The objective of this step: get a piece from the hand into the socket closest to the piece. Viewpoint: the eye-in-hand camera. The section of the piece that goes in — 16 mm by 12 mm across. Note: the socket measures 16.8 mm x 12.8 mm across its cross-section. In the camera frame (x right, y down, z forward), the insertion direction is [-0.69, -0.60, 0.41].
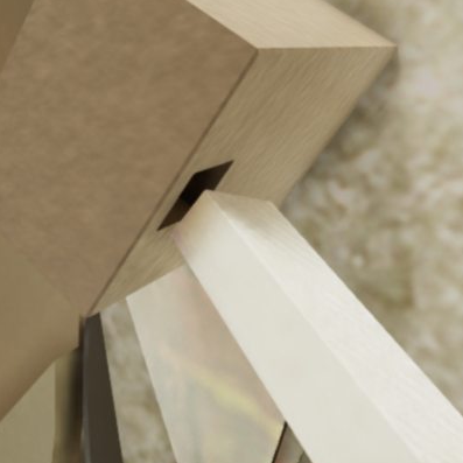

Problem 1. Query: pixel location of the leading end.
(219, 216)

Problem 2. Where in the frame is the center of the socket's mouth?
(196, 194)

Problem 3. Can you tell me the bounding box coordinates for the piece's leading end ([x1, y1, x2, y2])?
[168, 185, 269, 244]

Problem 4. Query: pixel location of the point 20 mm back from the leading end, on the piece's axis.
(284, 304)

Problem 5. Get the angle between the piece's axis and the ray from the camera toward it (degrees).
54

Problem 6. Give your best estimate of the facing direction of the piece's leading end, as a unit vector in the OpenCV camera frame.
[-0.33, -0.60, 0.72]

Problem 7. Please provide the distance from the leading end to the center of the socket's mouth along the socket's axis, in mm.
5.5

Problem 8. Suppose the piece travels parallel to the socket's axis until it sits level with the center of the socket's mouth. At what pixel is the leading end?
(195, 196)

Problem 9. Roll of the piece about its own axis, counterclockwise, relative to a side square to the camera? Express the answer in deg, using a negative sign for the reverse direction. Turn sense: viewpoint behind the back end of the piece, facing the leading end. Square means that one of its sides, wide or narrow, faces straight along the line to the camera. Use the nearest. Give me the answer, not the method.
+30

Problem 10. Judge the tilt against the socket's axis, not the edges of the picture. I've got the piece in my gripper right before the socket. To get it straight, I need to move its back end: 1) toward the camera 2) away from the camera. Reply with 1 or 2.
2

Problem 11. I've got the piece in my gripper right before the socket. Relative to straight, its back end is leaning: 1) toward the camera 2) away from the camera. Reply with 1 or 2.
1

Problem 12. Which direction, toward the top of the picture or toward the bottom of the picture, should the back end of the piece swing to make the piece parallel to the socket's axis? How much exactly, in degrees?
12° up

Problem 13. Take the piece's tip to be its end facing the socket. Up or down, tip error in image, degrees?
Up 12°

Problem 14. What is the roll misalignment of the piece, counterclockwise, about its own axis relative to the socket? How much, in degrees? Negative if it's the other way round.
0
